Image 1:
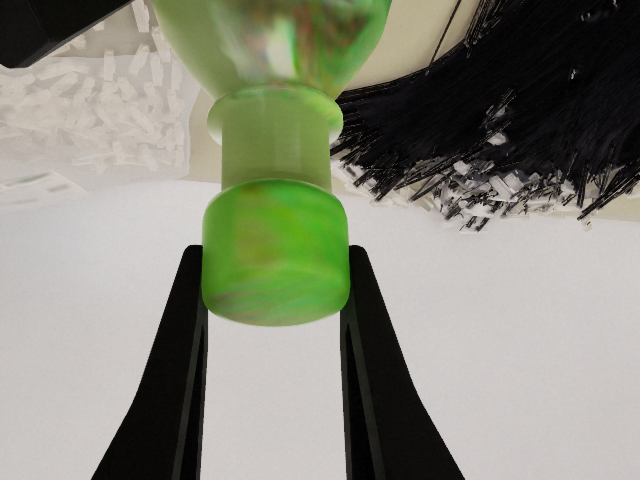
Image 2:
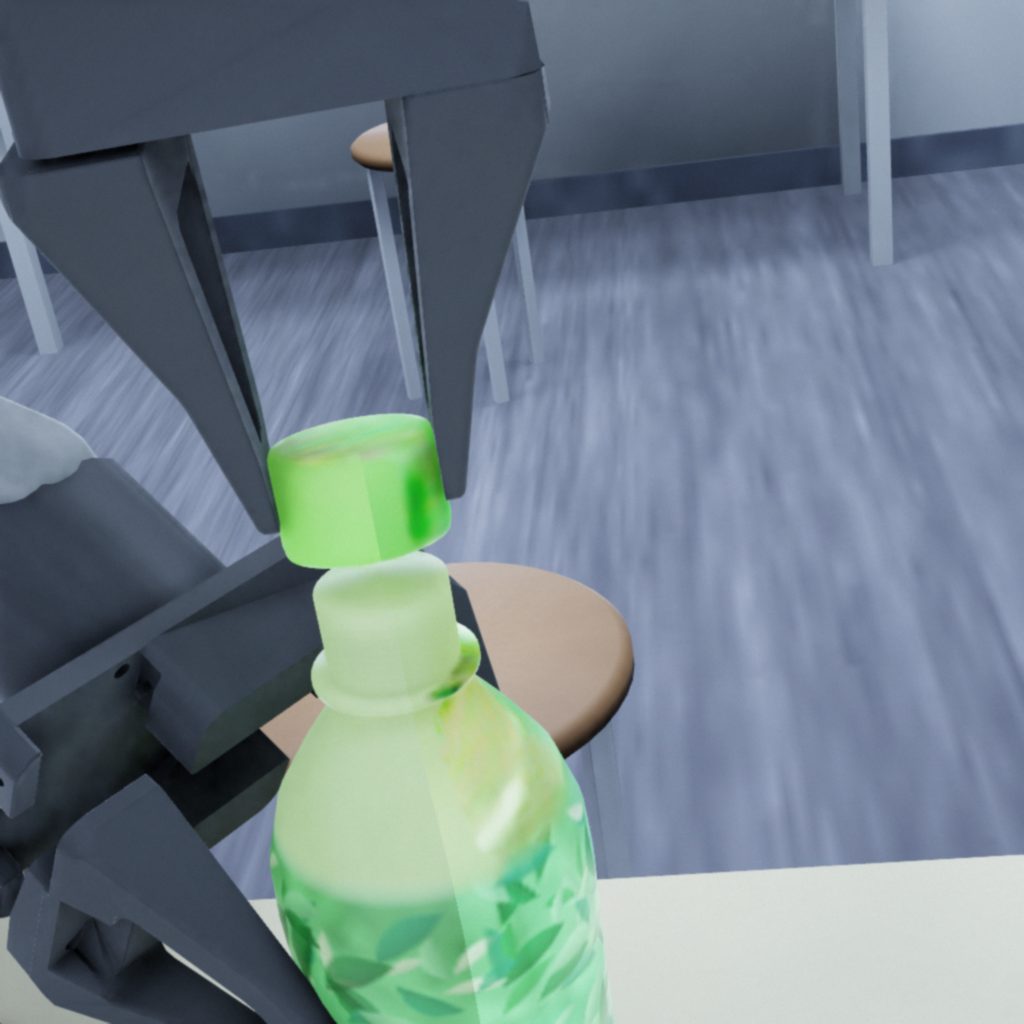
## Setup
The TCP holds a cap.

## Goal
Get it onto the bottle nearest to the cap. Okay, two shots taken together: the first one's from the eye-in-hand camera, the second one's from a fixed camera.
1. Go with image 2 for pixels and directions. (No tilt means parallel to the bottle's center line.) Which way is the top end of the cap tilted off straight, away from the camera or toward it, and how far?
Away from the camera, 10 degrees
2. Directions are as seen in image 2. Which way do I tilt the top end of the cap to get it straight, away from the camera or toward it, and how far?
Toward the camera, 10 degrees
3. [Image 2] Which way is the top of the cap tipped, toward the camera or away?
away
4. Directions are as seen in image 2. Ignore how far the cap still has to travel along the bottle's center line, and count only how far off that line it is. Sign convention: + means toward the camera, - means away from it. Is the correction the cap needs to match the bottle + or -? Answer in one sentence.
The correction is +.
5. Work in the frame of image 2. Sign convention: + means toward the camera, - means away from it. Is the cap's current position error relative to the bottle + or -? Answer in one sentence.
The error is -.
